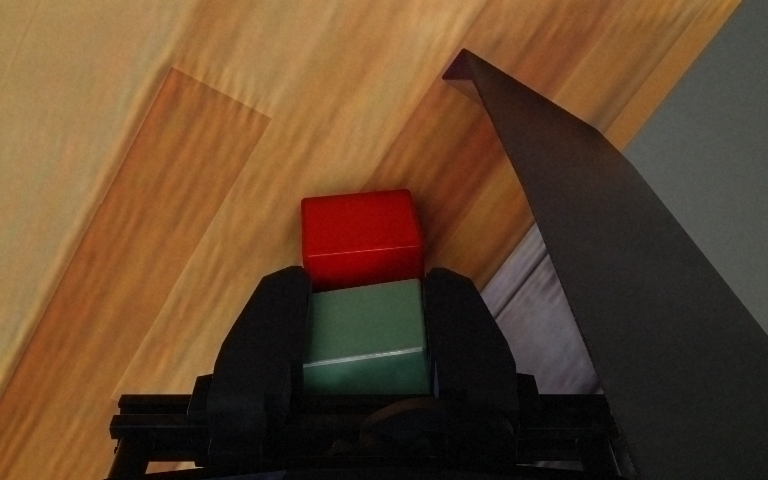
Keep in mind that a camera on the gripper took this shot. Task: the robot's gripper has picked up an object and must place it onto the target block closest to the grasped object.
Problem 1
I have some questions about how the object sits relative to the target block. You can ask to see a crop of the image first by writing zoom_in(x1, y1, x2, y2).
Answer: zoom_in(250, 210, 480, 440)
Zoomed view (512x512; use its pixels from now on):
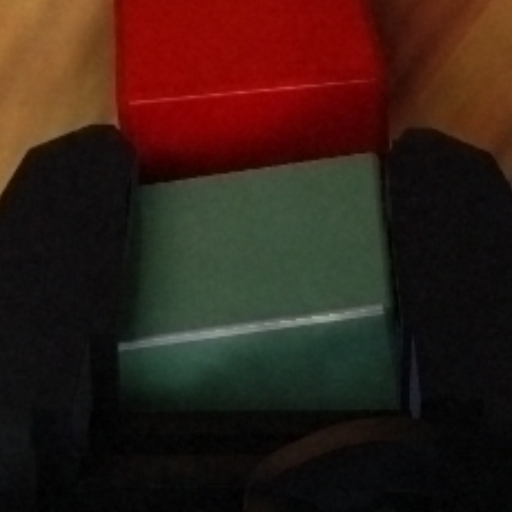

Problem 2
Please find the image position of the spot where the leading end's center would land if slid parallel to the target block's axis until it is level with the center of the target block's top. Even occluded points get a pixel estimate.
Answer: [256, 224]

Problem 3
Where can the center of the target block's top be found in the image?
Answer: [260, 195]

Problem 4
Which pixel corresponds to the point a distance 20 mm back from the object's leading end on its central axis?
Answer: [263, 395]

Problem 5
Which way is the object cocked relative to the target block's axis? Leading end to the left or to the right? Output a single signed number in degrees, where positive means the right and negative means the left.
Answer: 4

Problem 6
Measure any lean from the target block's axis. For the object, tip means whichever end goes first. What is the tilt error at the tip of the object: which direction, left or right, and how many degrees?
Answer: Right, 4°

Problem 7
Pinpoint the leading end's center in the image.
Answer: [263, 280]

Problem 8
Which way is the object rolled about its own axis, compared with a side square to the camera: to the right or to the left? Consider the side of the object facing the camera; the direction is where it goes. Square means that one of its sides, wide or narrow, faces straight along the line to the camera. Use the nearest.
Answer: Left

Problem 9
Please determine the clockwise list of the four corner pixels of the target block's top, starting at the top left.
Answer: [114, 97], [388, 72], [395, 285], [139, 311]

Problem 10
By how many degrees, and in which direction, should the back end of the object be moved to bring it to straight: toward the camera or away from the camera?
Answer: 3°, away from the camera

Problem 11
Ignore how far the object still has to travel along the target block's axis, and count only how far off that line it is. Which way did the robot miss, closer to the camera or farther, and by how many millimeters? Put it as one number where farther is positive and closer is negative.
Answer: +4.0 mm

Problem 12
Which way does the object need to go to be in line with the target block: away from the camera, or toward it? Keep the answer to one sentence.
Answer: It needs to go toward the camera.

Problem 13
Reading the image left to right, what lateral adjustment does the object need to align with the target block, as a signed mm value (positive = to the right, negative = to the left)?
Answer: +0.9 mm

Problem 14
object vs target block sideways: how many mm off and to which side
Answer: 0.9 mm, left

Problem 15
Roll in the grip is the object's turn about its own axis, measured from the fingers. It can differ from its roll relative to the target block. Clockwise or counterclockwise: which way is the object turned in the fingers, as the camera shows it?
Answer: counterclockwise

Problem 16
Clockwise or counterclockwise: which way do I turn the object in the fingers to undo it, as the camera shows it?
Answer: clockwise

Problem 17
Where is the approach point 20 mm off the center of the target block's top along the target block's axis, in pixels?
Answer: [275, 304]

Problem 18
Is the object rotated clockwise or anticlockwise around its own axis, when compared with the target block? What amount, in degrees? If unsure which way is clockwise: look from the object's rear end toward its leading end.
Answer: Anticlockwise, 6°

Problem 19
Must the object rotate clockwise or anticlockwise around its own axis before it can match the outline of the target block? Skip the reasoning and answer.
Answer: Clockwise
